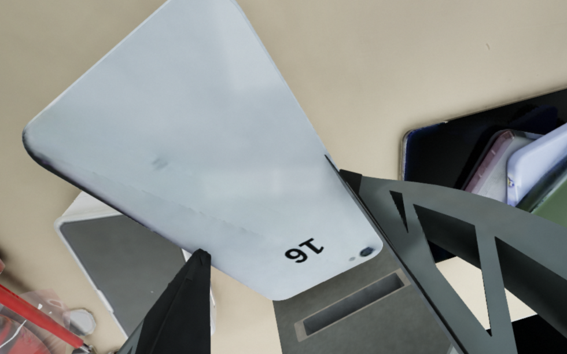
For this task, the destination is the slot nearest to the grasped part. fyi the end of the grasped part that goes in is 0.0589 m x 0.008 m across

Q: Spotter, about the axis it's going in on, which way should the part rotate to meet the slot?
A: Counterclockwise

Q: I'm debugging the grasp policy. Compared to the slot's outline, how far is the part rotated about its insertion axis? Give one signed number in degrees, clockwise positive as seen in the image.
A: 6°

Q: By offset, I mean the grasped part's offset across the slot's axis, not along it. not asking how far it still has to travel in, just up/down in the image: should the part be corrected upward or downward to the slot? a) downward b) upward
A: b

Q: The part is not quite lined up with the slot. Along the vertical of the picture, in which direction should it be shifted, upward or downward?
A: Upward

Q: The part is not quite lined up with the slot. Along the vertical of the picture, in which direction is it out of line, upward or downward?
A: Downward

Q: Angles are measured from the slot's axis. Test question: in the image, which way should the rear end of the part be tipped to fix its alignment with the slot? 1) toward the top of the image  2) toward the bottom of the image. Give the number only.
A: 1

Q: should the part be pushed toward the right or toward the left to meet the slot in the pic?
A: toward the right

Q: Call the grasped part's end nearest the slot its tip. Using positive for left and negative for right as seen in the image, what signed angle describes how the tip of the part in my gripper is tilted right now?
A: -5°

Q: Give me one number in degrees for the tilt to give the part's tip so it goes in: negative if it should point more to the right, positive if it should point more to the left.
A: +5°
